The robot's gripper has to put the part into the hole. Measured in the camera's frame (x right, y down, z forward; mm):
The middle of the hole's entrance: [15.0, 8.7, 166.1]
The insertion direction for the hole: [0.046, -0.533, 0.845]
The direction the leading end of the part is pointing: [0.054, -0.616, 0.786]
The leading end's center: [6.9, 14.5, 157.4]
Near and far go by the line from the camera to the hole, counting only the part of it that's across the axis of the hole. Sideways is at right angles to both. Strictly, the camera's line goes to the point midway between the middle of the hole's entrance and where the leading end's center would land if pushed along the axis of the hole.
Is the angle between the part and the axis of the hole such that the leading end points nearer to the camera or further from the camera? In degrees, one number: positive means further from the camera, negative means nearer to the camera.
-6

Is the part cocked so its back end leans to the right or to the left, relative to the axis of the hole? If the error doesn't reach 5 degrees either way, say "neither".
neither

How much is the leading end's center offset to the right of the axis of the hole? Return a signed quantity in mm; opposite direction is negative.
-7.7
